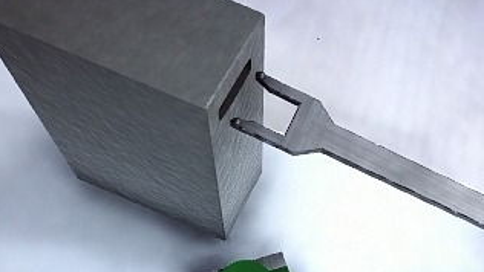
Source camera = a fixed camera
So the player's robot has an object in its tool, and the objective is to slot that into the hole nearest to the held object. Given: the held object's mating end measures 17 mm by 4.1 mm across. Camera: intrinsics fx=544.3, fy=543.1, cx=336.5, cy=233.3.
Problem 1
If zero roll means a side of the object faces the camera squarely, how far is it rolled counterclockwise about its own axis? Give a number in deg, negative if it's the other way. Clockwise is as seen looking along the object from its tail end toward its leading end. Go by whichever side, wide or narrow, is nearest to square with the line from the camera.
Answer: -23

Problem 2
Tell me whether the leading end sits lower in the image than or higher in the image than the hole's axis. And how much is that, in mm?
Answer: lower, 1.0 mm

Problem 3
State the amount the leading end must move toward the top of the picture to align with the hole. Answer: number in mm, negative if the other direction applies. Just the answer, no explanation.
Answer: 1.0

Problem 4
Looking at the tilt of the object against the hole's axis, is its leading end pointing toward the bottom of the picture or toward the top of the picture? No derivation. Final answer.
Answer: up

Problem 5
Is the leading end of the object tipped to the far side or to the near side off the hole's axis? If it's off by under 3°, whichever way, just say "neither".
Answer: near side

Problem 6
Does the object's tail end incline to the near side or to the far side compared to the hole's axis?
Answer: far side

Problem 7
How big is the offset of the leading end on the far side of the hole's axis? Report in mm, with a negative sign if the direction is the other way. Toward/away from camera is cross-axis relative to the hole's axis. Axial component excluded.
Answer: 2.1

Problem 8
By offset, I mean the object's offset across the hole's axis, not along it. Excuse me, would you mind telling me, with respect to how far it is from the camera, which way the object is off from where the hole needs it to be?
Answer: Too far from the camera
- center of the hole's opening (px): (235, 89)
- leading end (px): (243, 97)
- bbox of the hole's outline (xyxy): [218, 58, 251, 120]
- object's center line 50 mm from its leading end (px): (417, 179)
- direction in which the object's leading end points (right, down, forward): [-0.91, -0.42, -0.06]
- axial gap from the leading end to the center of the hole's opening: 2.0 mm
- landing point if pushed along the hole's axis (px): (236, 94)
